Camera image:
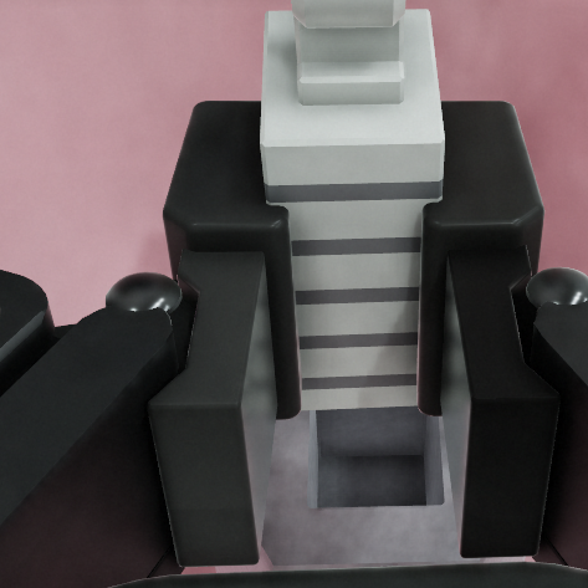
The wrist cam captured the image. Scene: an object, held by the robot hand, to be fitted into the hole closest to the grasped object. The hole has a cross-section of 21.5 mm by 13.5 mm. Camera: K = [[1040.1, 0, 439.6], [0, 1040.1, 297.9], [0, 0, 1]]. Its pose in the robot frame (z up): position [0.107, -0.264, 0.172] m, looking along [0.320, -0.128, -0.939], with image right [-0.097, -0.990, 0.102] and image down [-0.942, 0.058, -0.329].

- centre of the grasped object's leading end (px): [356, 315]
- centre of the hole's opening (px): [374, 416]
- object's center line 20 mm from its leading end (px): [352, 154]
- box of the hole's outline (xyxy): [306, 337, 444, 508]
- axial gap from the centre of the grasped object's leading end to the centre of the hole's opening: 19.0 mm
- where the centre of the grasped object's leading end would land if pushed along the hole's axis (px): [357, 435]
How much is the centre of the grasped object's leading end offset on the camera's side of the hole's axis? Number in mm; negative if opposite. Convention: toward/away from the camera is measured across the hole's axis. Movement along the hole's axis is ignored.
2.3
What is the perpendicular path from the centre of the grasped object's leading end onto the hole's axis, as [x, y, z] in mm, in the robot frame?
[2.0, -1.9, -0.8]
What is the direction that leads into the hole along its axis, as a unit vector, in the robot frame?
[-0.39, 0.00, -0.92]
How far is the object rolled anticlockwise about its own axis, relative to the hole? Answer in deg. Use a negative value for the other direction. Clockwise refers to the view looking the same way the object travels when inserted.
1.4
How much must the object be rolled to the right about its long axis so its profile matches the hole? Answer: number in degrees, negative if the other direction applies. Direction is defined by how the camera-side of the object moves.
-1.4
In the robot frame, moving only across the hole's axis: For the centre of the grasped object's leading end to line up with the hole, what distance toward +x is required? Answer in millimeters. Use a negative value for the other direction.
2.0
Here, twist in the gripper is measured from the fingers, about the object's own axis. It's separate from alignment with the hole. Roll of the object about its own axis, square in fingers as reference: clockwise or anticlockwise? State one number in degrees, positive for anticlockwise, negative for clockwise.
1.4
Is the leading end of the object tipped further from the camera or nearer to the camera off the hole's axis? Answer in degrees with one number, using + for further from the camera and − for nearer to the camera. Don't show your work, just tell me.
4.0
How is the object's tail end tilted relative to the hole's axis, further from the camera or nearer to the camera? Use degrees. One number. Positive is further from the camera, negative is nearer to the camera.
-4.0
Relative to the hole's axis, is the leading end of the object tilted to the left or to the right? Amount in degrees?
0.7° right
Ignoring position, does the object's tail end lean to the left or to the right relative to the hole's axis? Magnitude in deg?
0.7° left
